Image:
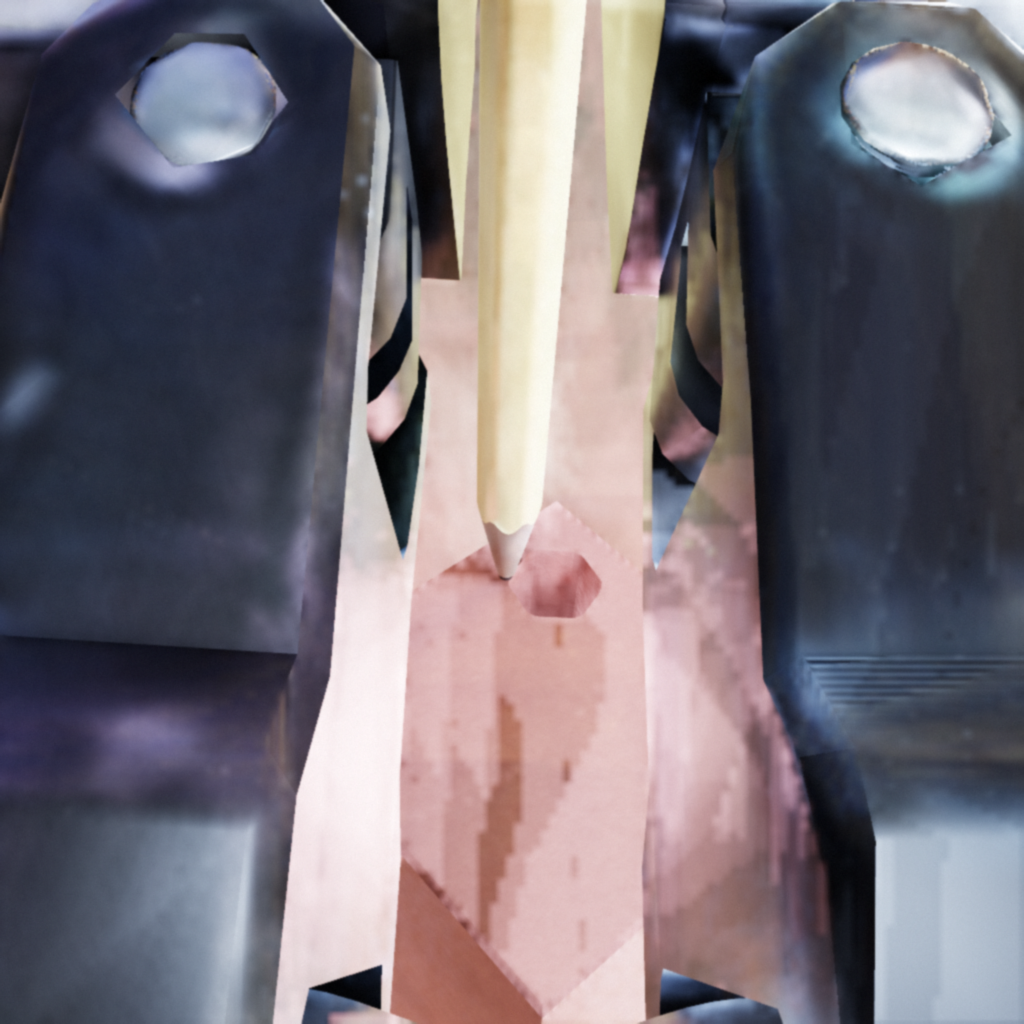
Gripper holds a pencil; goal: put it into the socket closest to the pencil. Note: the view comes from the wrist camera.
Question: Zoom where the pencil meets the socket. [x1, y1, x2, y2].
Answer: [330, 350, 640, 660]
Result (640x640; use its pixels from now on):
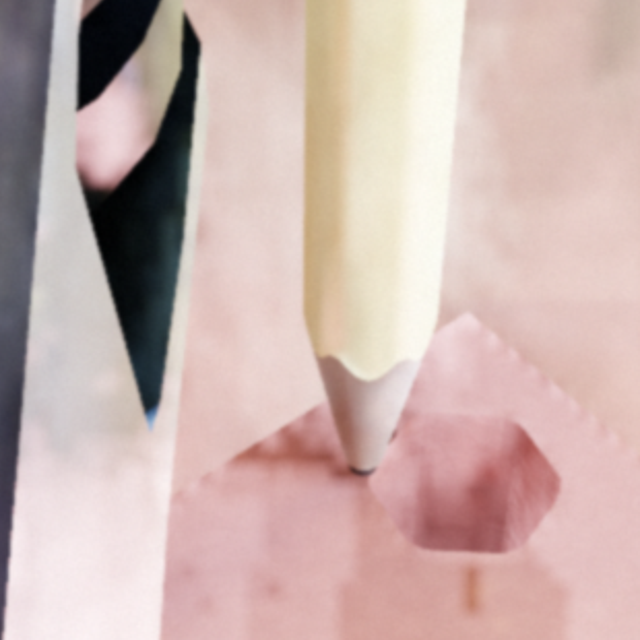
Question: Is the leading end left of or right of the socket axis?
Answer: Left
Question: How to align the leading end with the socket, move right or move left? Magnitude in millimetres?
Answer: 6.3 mm right
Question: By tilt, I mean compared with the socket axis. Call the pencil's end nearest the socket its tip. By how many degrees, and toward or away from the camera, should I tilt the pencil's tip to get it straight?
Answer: 9 degrees, toward the camera.
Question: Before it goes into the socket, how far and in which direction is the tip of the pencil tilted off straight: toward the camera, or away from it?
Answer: 9° away from the camera
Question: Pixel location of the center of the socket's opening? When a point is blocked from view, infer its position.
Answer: (465,481)
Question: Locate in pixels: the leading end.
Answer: (363,467)
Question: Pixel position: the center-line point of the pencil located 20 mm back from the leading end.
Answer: (372,280)
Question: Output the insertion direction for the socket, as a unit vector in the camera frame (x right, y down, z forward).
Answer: [-0.05, 0.68, 0.73]
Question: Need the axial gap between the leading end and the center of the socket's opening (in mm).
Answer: 1.0
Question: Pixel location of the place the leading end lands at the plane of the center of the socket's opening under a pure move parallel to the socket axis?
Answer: (362,477)
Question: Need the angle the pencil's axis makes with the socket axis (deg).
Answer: 9
